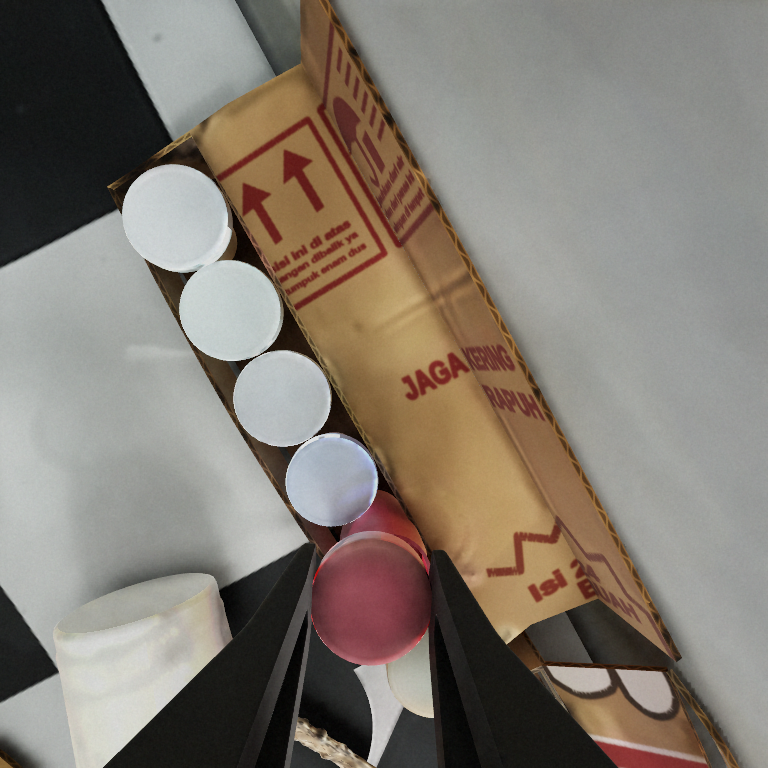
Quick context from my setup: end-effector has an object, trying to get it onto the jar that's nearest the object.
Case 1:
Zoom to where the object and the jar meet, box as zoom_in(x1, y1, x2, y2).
zoom_in(270, 490, 470, 690)
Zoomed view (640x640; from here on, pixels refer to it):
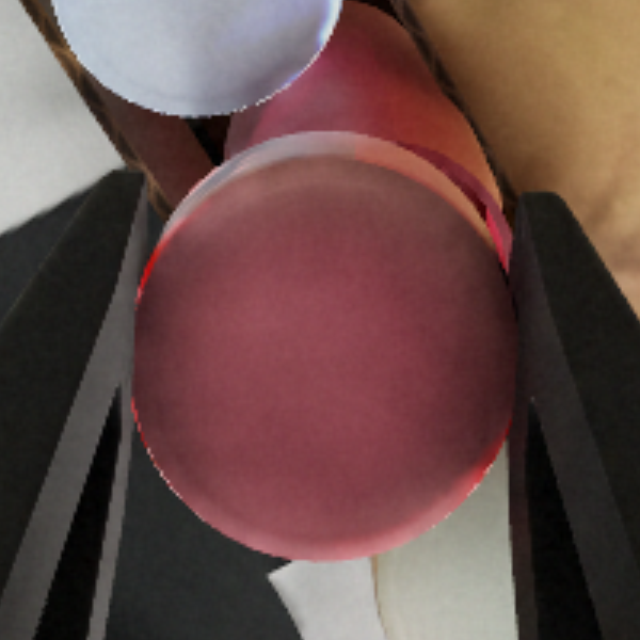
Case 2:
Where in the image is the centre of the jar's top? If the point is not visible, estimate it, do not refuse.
(375, 281)
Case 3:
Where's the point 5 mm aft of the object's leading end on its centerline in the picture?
(325, 340)
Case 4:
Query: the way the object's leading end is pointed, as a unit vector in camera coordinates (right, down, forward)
[-0.02, 0.09, 1.00]
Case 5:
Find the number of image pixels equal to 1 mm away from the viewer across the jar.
11.2
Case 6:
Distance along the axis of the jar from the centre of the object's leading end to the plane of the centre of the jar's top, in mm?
6.6 mm
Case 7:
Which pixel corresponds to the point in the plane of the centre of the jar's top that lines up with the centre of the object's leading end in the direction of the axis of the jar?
(320, 282)
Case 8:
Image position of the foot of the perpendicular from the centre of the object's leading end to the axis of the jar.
(383, 318)
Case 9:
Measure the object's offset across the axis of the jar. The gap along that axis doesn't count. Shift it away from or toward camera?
Away
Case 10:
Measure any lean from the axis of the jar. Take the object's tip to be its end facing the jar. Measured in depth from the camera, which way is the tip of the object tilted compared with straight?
Away from the camera
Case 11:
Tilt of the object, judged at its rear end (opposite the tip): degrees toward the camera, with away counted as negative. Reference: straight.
9.5°
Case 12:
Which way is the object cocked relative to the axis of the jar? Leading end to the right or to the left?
Right
